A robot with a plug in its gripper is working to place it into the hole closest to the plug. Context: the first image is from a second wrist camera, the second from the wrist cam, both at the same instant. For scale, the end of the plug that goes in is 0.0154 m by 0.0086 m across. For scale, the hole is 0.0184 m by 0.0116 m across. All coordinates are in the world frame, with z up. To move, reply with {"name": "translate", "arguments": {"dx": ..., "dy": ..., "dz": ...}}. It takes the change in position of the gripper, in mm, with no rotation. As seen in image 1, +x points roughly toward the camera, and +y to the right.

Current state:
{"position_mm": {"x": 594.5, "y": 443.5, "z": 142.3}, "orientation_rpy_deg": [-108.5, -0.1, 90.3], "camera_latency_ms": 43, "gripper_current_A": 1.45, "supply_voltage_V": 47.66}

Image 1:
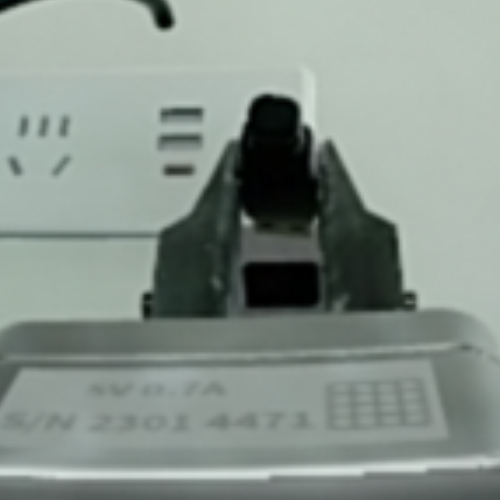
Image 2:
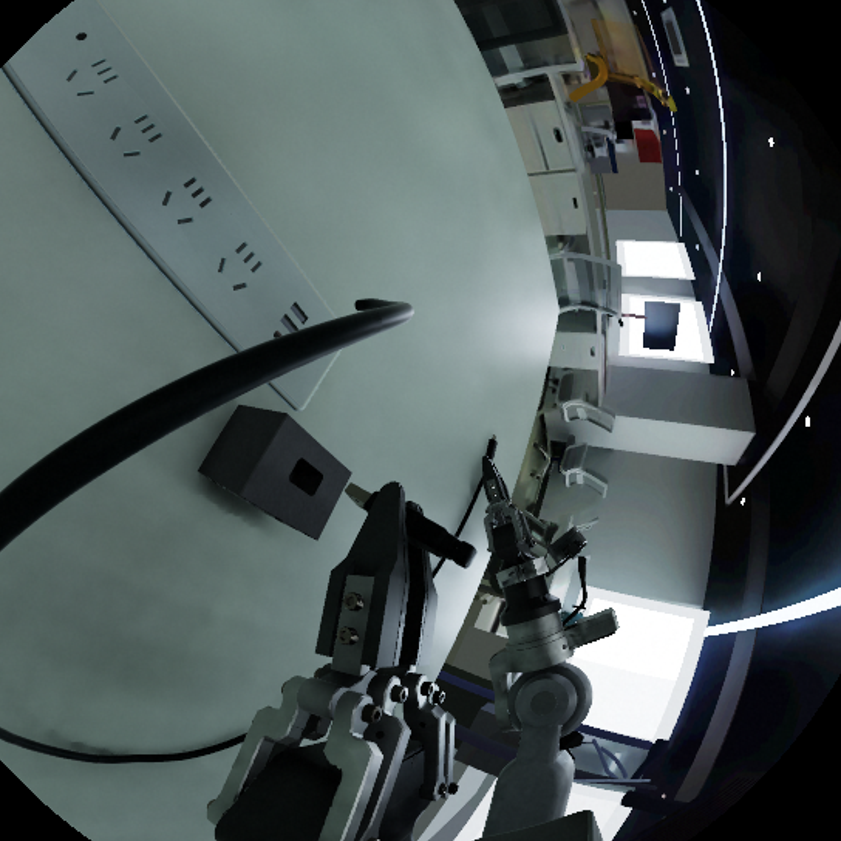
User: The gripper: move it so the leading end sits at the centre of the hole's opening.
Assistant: {"name": "translate", "arguments": {"dx": 0.2, "dy": -1.6, "dz": -26.7}}
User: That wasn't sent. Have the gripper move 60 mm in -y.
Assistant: {"name": "translate", "arguments": {"dx": 0.0, "dy": -60.0, "dz": 0.0}}
